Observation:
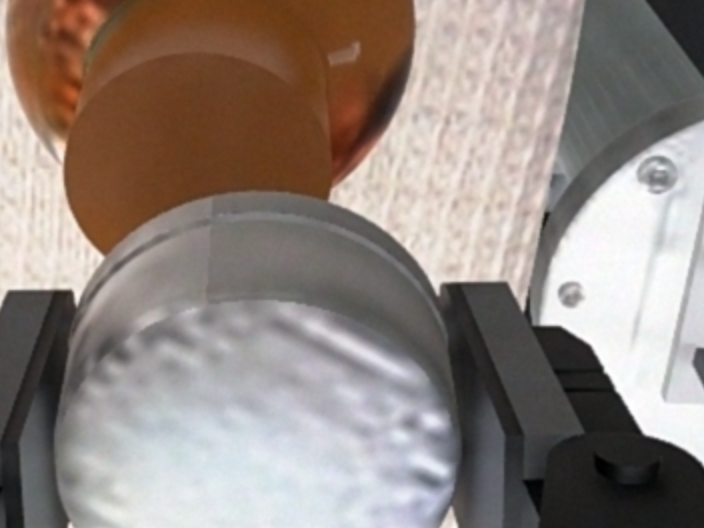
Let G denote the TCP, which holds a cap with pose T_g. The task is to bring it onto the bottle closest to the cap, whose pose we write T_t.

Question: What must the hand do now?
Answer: Shift the cap 6.8 mm left and 5.5 mm closer to the camera. Then slide it straight on.
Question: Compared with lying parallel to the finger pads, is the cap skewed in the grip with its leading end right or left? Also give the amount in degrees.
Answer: 0°
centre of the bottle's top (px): [197, 176]
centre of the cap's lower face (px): [258, 355]
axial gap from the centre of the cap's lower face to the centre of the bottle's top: 30.7 mm
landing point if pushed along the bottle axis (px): [252, 214]
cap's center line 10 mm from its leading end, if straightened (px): [260, 413]
